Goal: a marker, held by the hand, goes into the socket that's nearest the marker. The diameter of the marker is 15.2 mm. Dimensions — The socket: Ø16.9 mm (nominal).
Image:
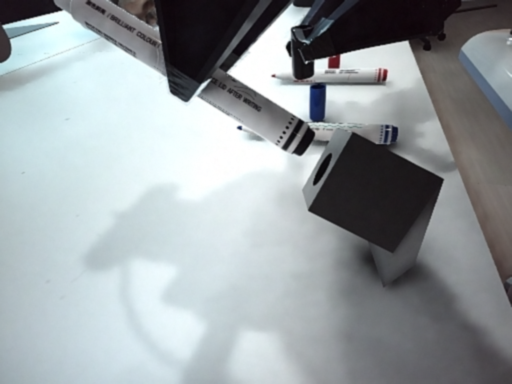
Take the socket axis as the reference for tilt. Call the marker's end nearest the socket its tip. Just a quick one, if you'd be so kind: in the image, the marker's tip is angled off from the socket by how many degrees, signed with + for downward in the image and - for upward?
+5°
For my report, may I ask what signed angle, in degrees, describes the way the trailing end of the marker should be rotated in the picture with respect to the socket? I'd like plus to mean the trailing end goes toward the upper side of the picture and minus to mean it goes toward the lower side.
-5°
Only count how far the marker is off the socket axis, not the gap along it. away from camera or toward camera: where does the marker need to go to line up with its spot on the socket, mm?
away from camera, 6 mm
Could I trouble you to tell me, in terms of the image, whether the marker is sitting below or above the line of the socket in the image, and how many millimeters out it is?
Above, 7 mm
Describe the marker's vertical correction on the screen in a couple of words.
Move it down
